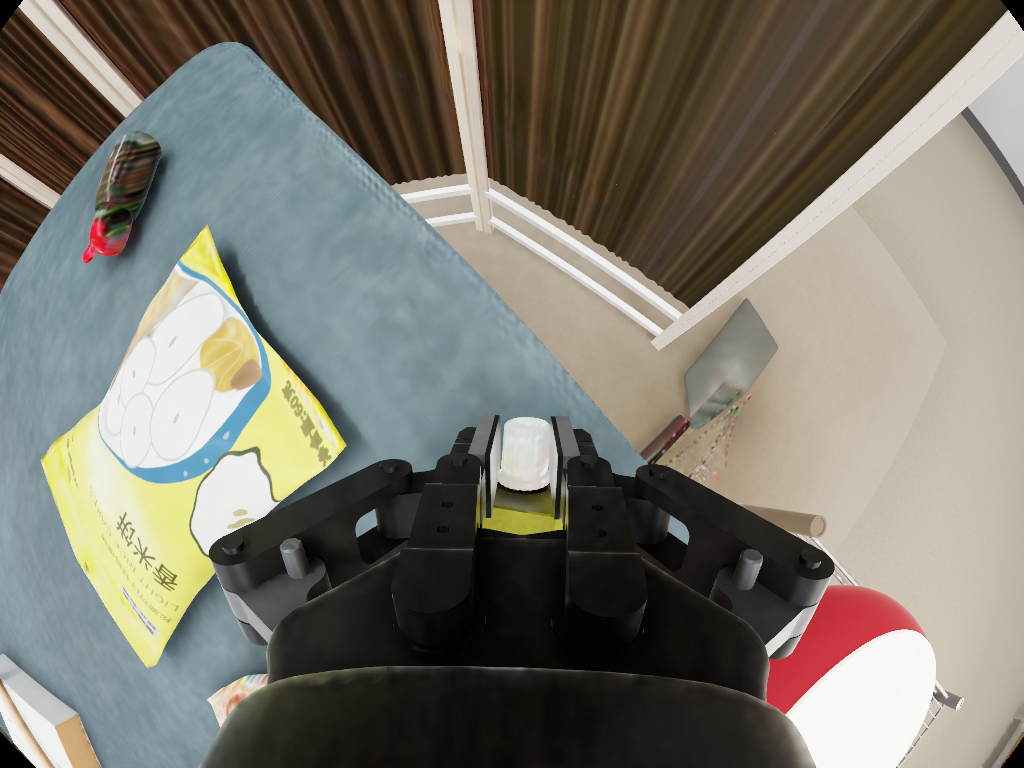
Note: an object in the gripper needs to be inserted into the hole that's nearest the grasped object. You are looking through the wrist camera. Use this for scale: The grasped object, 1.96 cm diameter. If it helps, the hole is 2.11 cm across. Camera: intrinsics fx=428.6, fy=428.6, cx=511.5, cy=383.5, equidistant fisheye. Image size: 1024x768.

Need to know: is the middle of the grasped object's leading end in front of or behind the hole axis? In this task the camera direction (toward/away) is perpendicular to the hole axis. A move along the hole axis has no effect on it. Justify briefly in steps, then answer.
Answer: Leading end at [524, 480], hole at [522, 483]
Gap along the axis ≈ 3.9 mm
Pushed straight in, it lands at [522, 490]
Its miss has a component of 6.8 px toward the viewer
Scale that way ≈ 0.9 px/mm
Offset = 6.8 / 0.9 = 7.6 mm
Answer: In front
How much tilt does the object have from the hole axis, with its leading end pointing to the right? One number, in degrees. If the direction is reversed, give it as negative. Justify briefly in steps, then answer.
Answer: Leading end at [524, 480]
20 mm back along its center line: [525, 429]
If it were straight, that would be at [530, 428]
The difference has a component of 5.2 px to the left
At about 2.79 px/mm, that's 5.2 / 2.79 = 1.9 mm
Its back end leans asin(1.9 / 20) = 5° that way, so its leading end points to the right
Answer: 5
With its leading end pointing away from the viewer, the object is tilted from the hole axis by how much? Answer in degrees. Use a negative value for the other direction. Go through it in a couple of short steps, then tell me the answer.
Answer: If it were straight, the object would be seen about 71° from end-on
It's seen about 66° from end-on
Its back end leans 71 - 66 = 5° toward the viewer, so its leading end points away from the viewer
Answer: 5
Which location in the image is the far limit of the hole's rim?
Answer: [523, 474]
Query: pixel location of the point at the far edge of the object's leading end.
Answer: [525, 470]
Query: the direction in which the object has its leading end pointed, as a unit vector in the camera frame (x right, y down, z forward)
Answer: [-0.02, 0.98, 0.19]
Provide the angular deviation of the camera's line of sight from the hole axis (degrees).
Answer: 70 degrees
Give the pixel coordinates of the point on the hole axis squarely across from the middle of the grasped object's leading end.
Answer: [523, 474]
